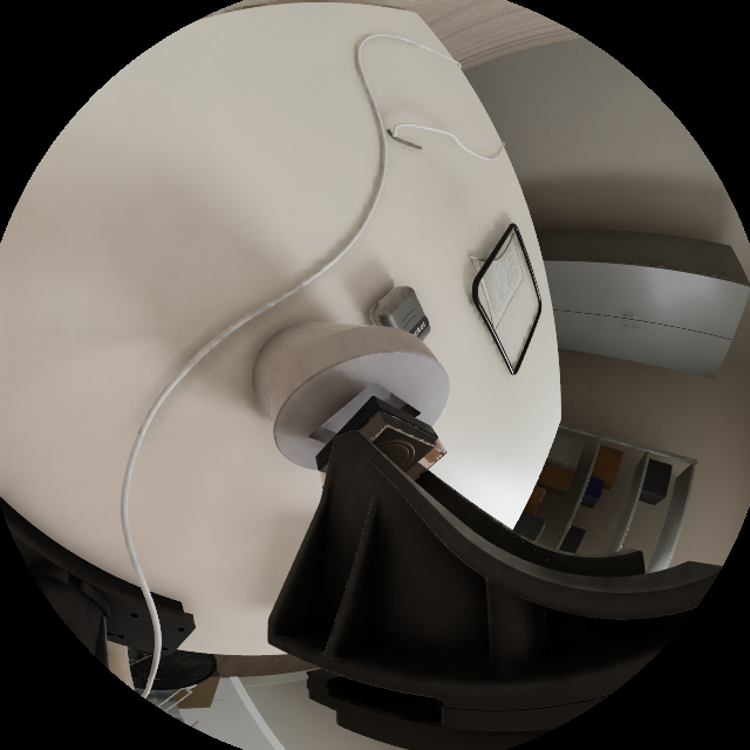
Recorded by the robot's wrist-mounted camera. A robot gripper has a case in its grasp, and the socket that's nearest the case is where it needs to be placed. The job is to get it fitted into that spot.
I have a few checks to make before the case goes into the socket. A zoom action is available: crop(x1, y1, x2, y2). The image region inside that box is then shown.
crop(210, 280, 450, 520)
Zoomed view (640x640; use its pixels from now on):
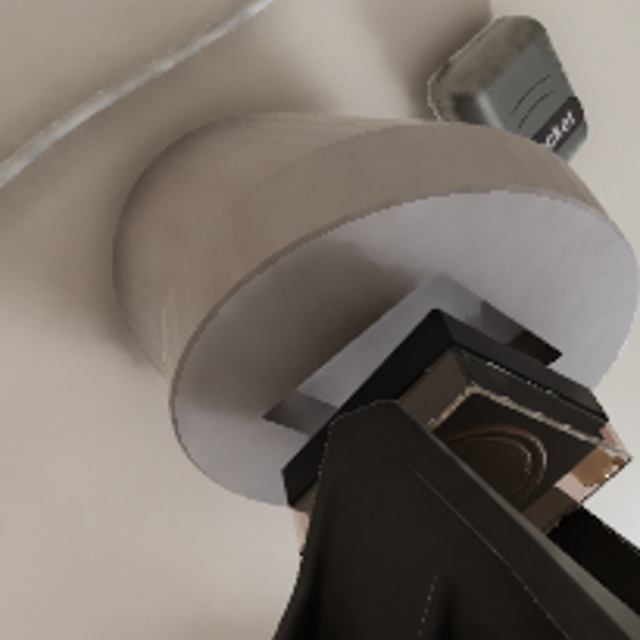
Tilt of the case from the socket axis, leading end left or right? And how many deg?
0°
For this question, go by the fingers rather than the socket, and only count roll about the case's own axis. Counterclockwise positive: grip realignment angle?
-6°
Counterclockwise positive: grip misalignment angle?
+6°
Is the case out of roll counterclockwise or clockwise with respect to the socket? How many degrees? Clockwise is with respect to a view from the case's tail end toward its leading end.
Counterclockwise, 6°
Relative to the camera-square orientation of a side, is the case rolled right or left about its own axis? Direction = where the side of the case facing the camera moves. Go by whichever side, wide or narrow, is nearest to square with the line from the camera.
Left
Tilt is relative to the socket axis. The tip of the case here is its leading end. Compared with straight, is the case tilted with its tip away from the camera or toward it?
It's tilted with its tip away from the camera.
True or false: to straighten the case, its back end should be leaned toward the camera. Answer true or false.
false
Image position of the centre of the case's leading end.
(441, 429)
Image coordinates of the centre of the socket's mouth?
(422, 386)
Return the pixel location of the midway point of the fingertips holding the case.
(456, 456)
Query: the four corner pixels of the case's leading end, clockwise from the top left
(433, 303), (591, 387), (446, 519), (278, 469)
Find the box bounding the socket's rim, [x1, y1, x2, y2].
[260, 269, 565, 468]
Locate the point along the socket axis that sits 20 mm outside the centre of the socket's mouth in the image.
(459, 475)
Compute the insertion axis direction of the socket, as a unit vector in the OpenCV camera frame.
[-0.33, -0.66, 0.67]
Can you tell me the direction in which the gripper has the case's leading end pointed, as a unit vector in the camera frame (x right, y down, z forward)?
[-0.30, -0.55, 0.78]
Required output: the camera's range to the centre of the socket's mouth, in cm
13.7 cm
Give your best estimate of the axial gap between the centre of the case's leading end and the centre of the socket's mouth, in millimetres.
11.2 mm
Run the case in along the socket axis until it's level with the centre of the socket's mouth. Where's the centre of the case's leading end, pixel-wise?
(421, 381)
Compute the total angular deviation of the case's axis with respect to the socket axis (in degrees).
9°
